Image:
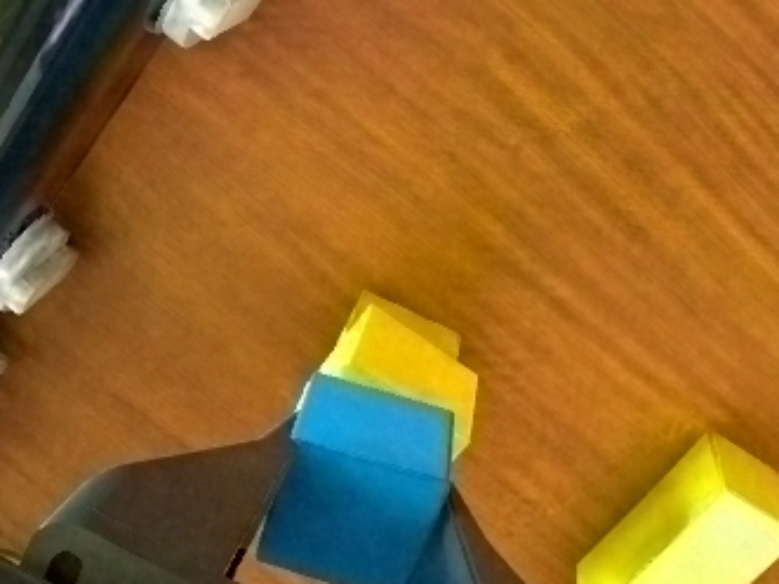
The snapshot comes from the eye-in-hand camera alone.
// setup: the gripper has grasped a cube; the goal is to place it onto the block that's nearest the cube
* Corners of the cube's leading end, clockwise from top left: (314, 367), (456, 410), (414, 522), (281, 482)
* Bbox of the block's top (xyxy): [274, 360, 472, 527]

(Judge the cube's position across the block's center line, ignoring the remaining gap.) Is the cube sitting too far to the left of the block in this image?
Yes

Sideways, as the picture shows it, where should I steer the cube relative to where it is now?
Further right
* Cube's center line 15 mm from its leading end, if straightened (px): (352, 491)

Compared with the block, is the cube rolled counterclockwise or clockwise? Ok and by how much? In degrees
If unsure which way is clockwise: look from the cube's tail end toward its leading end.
19° counterclockwise
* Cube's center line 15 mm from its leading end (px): (356, 485)

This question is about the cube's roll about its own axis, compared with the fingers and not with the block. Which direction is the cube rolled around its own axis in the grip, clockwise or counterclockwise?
Counterclockwise
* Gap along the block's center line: 3 mm
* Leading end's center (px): (366, 448)

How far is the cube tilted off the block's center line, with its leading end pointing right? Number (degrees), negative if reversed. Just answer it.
-2
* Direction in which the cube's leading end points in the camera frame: [0.14, -0.22, 0.97]

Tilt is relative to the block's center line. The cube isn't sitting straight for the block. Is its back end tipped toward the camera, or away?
Toward
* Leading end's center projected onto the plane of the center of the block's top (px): (368, 440)
